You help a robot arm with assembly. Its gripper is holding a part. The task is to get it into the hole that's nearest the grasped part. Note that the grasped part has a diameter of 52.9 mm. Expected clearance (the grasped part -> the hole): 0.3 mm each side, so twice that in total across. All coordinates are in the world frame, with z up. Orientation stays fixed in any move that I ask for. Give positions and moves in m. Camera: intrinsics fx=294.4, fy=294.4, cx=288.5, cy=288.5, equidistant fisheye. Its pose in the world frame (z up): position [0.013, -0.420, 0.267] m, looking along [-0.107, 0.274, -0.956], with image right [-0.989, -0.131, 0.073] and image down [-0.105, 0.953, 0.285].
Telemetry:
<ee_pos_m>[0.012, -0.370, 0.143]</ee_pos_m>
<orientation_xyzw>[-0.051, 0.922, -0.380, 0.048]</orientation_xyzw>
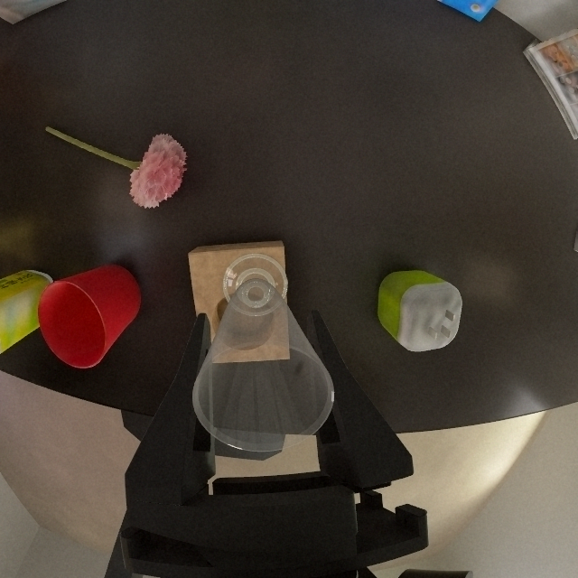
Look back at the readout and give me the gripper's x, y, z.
[0.012, -0.370, 0.143]
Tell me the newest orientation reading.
[-0.051, 0.922, -0.380, 0.048]
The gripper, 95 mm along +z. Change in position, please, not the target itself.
[0.000, 0.000, 0.095]
